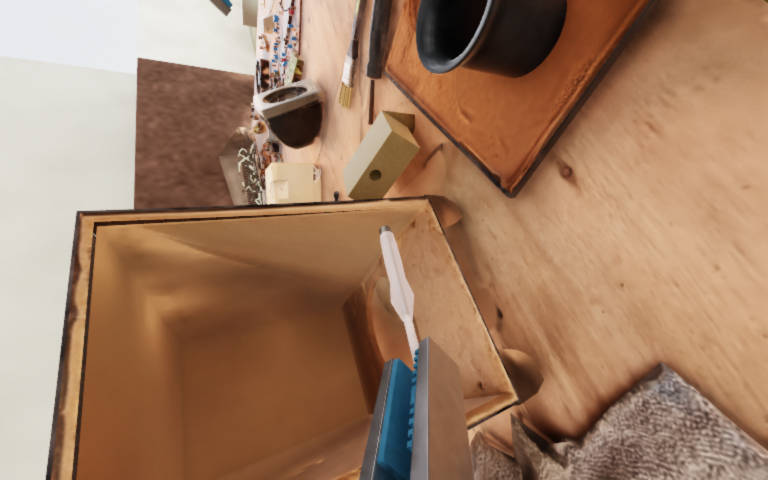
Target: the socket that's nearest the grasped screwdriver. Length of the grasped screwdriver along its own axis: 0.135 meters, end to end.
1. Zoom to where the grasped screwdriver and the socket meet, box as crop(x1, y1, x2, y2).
crop(300, 140, 440, 280)
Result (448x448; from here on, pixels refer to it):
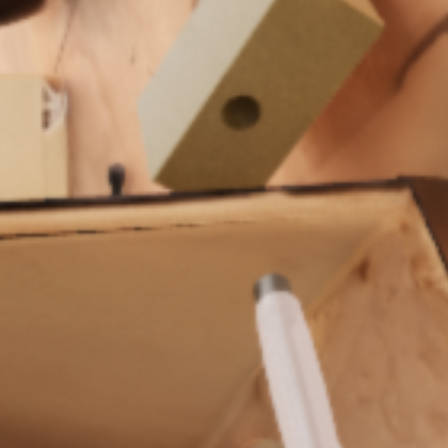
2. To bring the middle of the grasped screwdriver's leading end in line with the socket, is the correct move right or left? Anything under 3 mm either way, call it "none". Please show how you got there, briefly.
Leading end at (271, 287), socket at (241, 113)
Gap along the axis ≈ 74.0 mm
Pushed straight in, it lands at (221, 119)
Its miss has a component of 20.6 px left
Scale that way ≈ 3.55 px/mm
Offset = 20.6 / 3.55 = 5.8 mm
Answer: right
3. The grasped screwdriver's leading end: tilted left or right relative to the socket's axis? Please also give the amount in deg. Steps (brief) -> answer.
Leading end at (271, 287)
30 mm back along its center line: (295, 379)
If it were straight, that would be at (299, 381)
The difference has a component of 3.9 px left
At about 4.91 px/mm, that's 3.9 / 4.91 = 0.8 mm
Its back end leans asin(0.8 / 30) = 2° that way, so its leading end points right
Answer: 2° right
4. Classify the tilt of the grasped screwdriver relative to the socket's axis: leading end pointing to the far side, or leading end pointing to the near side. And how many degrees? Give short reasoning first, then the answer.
If it were straight, the grasped screwdriver would be seen about 42° from end-on
It's seen about 40° from end-on
Its back end leans 42 - 40 = 2° to the near side, so its leading end points to the far side
Answer: 2° to the far side
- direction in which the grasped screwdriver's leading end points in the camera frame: [-0.16, -0.65, 0.74]
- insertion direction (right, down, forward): [-0.19, -0.66, 0.72]
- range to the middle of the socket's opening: 27.9 cm
